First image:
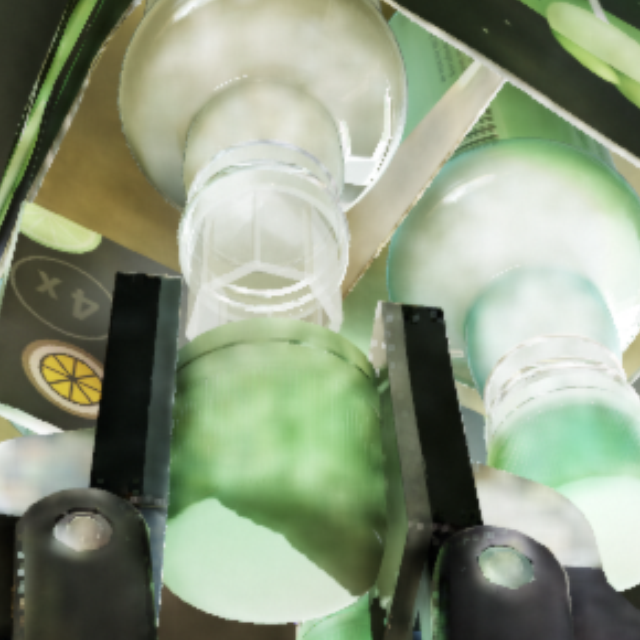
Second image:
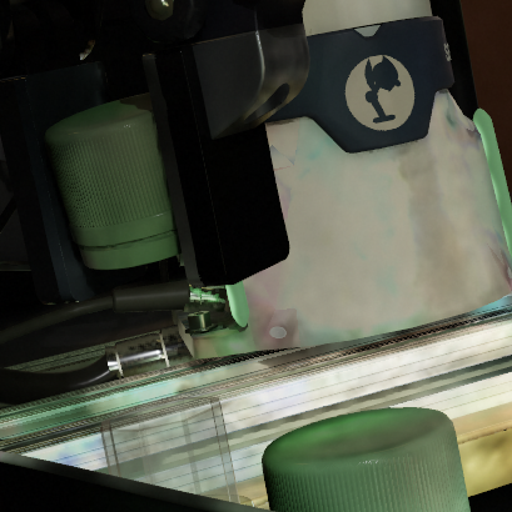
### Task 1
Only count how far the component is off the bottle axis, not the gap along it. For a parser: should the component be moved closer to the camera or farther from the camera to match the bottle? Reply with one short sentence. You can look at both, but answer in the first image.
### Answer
It should be moved farther from the camera.
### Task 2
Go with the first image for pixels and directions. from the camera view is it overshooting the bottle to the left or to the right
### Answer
to the right
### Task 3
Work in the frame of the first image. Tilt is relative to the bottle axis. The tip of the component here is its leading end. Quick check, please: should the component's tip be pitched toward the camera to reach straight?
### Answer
No
